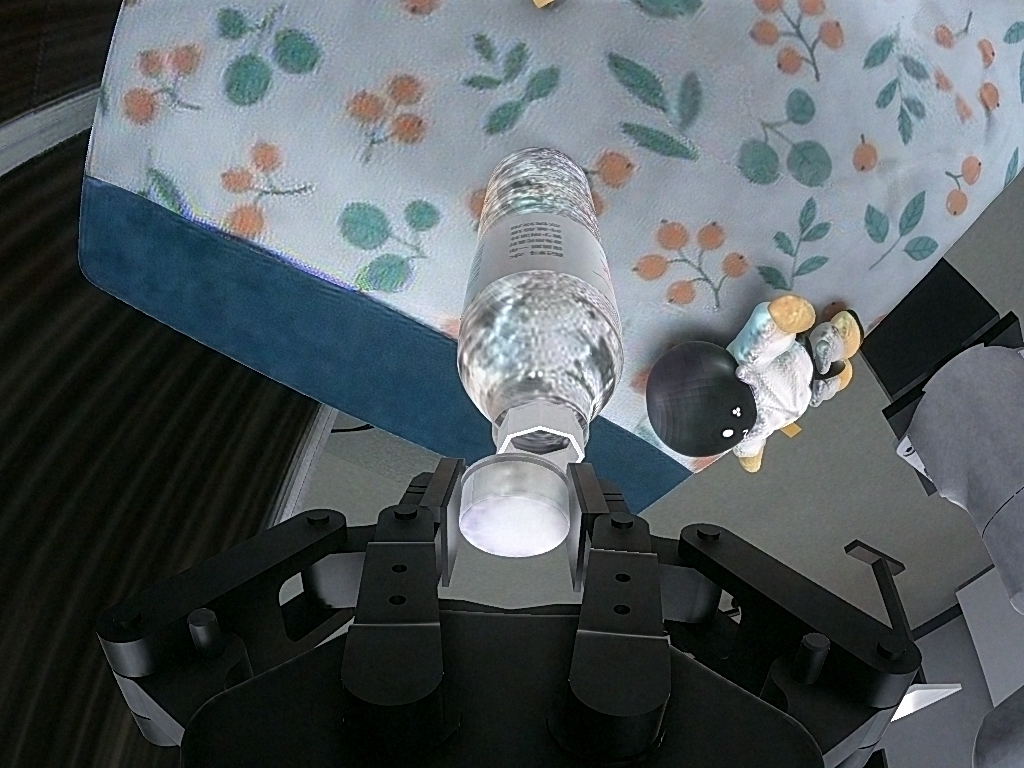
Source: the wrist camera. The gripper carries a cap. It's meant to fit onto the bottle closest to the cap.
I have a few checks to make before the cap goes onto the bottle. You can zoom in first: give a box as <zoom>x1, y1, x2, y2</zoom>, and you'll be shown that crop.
<zoom>430, 330, 650, 550</zoom>
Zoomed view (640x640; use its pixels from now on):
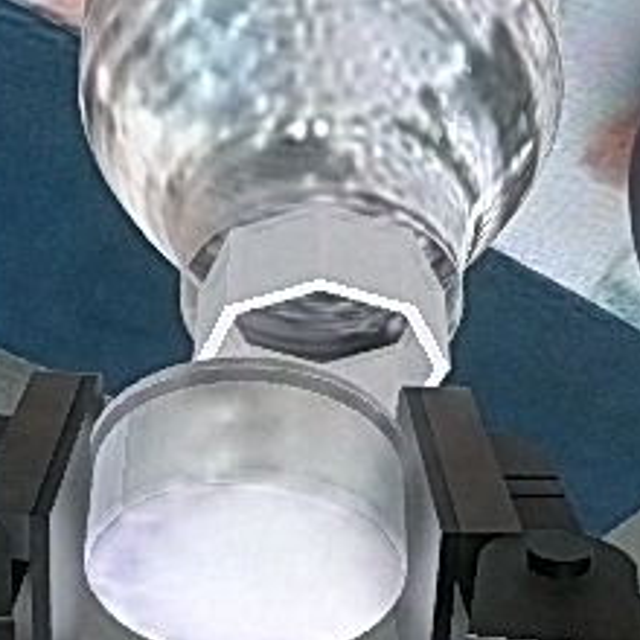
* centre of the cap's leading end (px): (248, 464)
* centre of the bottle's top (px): (321, 369)
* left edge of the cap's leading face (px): (88, 459)
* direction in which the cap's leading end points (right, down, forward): [0.03, -0.64, 0.77]
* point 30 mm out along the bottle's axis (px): (320, 623)
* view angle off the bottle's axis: 49.1°
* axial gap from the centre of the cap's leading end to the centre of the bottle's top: 10 mm
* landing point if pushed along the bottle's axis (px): (251, 385)
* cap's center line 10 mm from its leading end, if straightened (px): (245, 548)
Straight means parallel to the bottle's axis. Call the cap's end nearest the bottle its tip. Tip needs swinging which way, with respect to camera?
Toward the camera.
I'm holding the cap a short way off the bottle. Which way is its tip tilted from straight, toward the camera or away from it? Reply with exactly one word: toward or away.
away
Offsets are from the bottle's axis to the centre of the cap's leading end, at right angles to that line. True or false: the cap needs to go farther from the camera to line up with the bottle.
False
